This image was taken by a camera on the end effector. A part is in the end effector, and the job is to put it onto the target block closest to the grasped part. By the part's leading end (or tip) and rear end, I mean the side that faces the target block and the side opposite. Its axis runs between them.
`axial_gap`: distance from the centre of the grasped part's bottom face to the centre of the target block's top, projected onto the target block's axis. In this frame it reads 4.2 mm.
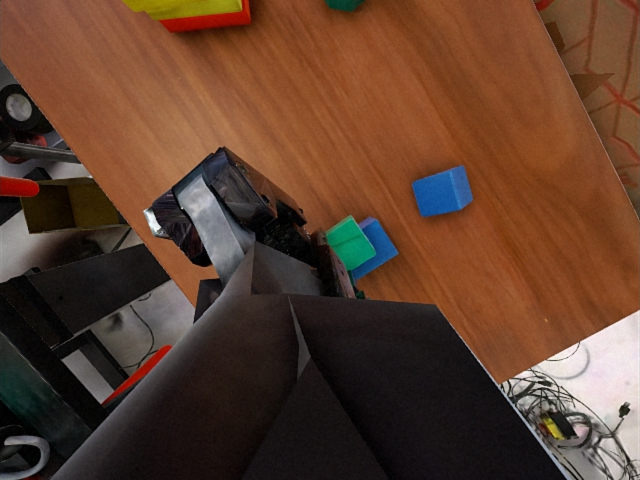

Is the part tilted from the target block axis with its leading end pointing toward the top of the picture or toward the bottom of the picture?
Up
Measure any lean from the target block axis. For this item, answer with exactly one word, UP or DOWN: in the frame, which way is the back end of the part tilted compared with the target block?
DOWN
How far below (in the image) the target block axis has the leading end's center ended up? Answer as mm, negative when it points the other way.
-3.9
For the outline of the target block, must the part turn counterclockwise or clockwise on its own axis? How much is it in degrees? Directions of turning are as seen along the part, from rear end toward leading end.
1 degree clockwise
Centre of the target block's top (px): (351,259)
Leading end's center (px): (325,255)
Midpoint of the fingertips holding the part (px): (324,258)
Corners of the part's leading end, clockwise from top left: (278,263), (350,214), (373,247), (302,293)
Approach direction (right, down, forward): [0.03, -0.17, 0.99]
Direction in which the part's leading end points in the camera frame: [0.05, -0.27, 0.96]
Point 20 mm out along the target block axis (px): (354,267)
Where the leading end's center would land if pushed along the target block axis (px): (325,254)
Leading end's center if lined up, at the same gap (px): (352,261)
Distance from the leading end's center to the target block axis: 18.7 mm
